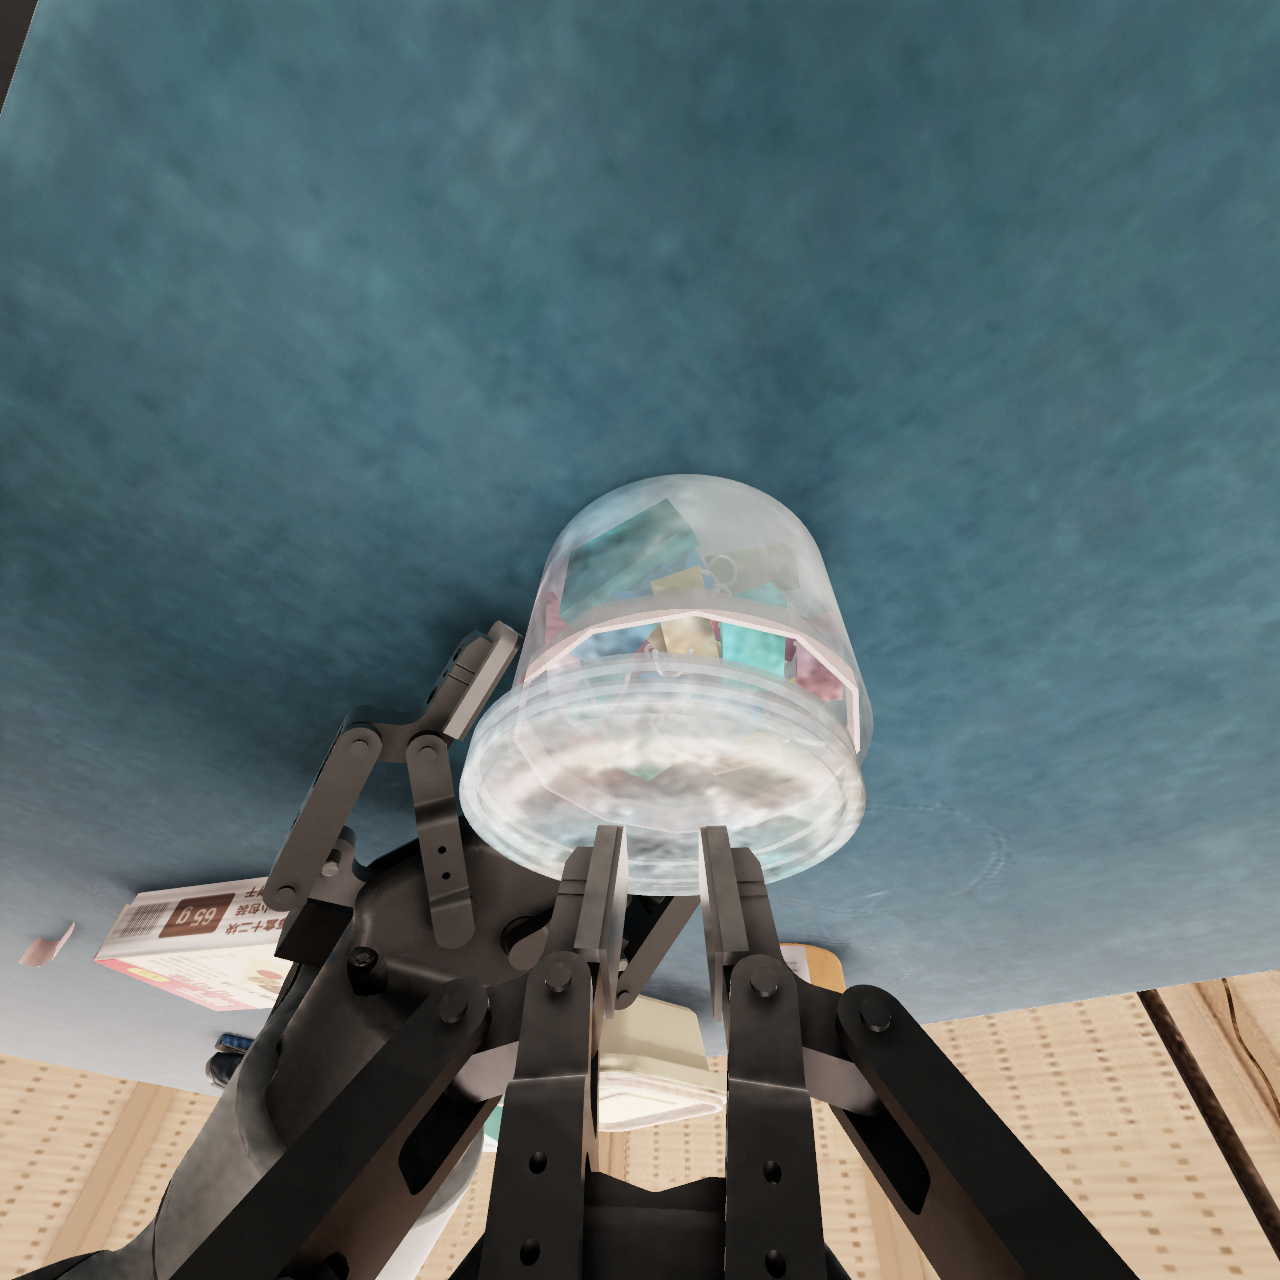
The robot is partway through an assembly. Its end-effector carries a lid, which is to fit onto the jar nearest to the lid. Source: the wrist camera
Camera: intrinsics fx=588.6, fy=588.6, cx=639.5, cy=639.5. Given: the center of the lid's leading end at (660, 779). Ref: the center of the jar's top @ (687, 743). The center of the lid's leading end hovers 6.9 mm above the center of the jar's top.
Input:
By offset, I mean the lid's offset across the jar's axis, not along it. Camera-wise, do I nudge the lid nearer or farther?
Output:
nearer
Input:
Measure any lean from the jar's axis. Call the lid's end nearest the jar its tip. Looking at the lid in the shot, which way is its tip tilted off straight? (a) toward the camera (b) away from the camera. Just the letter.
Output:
a
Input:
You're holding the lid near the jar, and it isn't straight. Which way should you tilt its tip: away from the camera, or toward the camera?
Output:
away
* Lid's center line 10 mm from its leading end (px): (659, 813)
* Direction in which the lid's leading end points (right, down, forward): [0.03, -0.72, 0.69]
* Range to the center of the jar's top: 16.2 cm
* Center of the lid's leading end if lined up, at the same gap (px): (688, 764)
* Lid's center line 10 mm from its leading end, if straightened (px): (659, 812)
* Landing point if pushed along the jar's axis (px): (660, 758)
